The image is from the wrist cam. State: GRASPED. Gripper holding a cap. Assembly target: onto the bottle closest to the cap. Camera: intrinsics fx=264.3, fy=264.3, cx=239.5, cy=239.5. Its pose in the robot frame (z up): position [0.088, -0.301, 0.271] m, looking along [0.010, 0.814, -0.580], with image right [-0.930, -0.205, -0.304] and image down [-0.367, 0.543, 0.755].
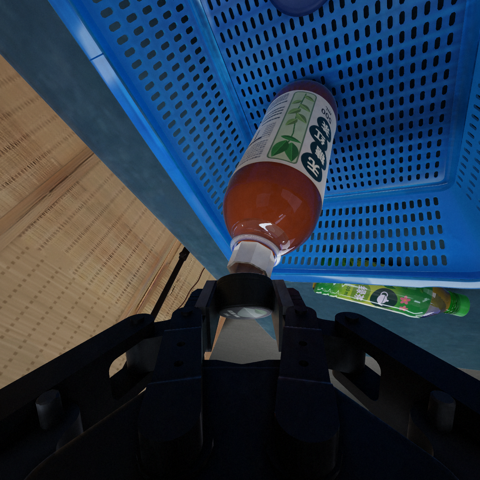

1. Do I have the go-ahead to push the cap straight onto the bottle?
No. Swing the cap's rear end 19.1° left and 6.0° to the near side, pivoting on its leading end. Then slide it straight on.
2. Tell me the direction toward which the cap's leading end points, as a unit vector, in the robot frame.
[0.33, -0.07, -0.94]
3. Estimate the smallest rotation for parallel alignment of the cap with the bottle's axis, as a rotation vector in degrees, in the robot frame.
[4, 19, 0]
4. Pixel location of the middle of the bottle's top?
(247, 274)
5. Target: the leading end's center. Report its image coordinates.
(244, 282)
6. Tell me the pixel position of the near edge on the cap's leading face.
(249, 272)
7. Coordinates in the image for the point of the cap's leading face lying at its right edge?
(271, 283)
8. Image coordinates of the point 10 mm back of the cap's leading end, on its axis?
(244, 300)
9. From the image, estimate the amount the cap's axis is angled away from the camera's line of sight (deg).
69.9
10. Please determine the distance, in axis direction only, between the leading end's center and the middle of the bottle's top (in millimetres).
5.7
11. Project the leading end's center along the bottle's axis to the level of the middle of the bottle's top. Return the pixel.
(247, 274)
